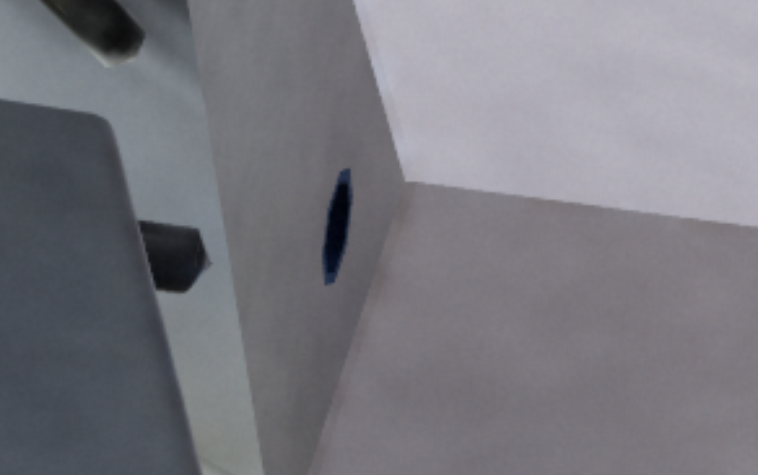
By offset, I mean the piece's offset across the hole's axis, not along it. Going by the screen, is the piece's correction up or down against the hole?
The correction is up on the screen.

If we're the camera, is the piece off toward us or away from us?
away from us

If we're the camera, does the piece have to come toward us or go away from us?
toward us

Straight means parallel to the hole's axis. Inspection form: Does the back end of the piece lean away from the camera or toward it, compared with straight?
The back end leans 7° toward the camera.

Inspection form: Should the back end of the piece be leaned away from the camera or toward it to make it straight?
The back end should be leaned 7° away from the camera.

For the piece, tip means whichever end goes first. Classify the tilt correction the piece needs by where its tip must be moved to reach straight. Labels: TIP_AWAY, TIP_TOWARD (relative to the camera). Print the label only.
TIP_TOWARD
